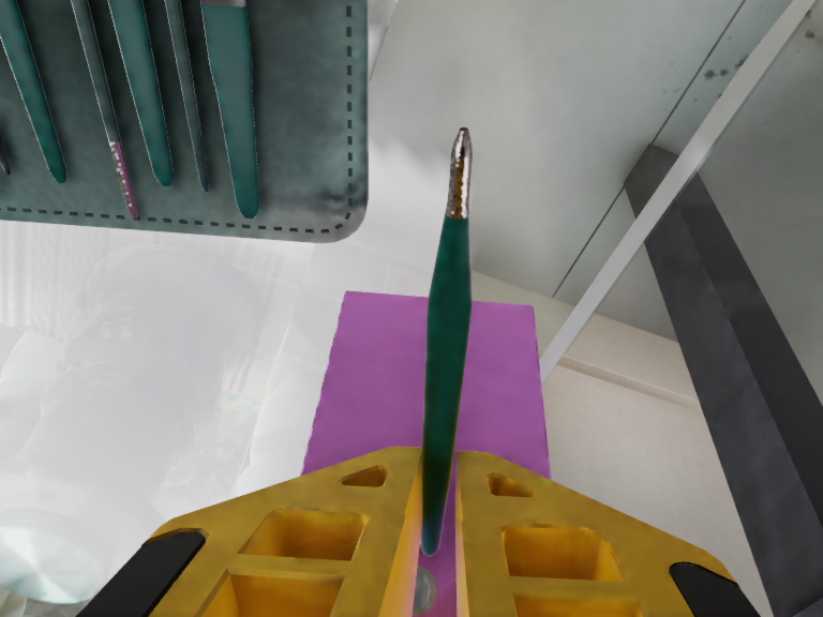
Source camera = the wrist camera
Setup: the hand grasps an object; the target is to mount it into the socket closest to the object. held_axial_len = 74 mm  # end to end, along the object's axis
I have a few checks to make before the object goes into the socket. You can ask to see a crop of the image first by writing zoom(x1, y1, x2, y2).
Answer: zoom(310, 397, 530, 617)
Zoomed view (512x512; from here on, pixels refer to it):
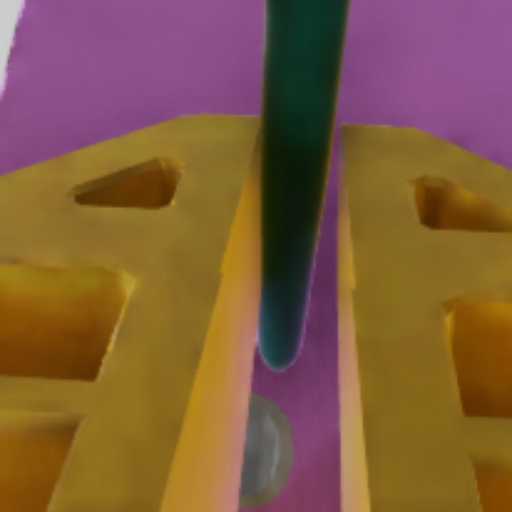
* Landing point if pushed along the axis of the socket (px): (271, 424)

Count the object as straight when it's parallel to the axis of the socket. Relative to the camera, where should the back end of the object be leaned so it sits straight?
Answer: Away from the camera

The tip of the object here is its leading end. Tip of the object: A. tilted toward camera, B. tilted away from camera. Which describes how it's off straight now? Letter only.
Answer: B

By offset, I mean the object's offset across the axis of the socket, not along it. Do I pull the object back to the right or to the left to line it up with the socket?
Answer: left

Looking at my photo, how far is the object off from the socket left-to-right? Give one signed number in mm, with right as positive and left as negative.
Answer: +3.7 mm
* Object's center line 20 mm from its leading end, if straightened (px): (297, 185)
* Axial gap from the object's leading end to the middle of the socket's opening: 8.1 mm
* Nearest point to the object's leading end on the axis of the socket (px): (222, 384)
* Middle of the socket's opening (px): (217, 445)
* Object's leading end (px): (278, 362)

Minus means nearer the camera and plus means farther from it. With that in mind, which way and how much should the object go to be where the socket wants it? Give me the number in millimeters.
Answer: -2.1 mm
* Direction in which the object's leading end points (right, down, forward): [-0.03, 0.76, 0.65]
